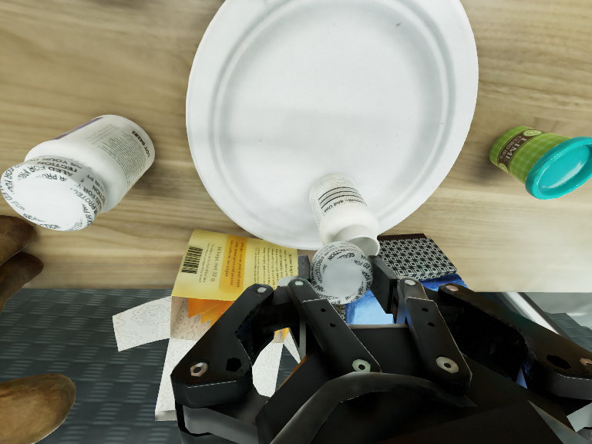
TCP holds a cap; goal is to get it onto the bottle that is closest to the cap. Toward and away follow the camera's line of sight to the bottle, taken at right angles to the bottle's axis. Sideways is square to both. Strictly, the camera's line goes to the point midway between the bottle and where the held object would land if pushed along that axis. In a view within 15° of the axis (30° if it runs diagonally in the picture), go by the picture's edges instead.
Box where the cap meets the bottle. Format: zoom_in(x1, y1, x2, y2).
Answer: zoom_in(270, 210, 420, 360)
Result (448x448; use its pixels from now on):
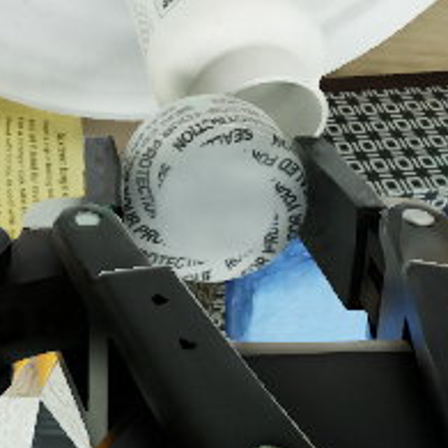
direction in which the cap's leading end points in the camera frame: [0.00, -0.32, 0.95]
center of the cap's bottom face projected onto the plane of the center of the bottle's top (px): [197, 147]
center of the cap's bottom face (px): [204, 167]
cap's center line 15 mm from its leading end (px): [216, 201]
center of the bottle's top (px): [263, 126]
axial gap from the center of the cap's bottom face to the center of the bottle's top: 7 mm
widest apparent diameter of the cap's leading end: 165 px
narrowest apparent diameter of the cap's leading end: 143 px
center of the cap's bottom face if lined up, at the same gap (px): [272, 146]
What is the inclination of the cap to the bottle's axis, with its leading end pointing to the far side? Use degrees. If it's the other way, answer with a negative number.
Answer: 20
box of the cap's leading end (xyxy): [122, 92, 286, 237]
